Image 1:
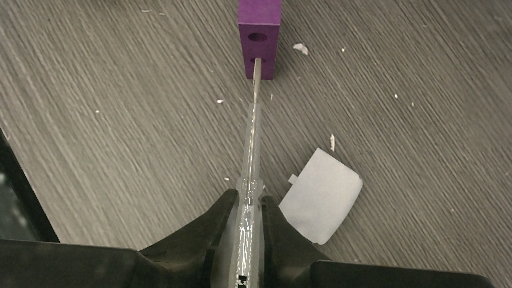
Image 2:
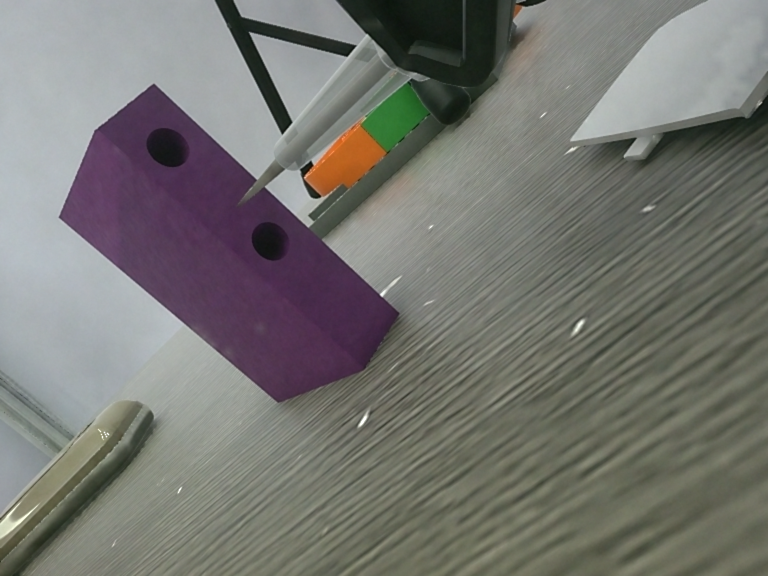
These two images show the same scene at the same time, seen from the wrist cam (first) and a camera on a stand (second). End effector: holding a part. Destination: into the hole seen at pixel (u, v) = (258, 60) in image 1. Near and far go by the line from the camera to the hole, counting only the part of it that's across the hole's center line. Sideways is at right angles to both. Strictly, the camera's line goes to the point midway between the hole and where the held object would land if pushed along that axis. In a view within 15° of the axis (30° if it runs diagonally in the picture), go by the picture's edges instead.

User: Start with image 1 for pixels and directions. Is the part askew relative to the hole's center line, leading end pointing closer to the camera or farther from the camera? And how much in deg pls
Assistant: 1.1° closer

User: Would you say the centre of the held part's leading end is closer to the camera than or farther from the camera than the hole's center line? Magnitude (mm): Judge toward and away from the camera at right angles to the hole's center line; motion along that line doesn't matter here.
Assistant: 9.8 mm closer

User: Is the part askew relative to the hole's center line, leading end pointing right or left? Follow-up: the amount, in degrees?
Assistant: 1.4° right

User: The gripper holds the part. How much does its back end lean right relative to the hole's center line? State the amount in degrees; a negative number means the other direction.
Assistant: -1.4
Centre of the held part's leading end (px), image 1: (258, 58)
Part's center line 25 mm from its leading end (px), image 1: (255, 108)
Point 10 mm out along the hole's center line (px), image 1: (257, 79)
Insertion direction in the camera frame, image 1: [0.04, -0.99, 0.09]
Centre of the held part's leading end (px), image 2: (241, 202)
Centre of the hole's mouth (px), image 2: (270, 241)
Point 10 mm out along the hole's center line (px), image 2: (291, 223)
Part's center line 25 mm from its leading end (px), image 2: (293, 150)
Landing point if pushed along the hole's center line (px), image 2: (236, 207)
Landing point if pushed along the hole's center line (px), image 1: (258, 53)

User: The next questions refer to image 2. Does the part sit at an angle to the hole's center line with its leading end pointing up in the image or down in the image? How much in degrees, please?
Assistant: 1.2° up
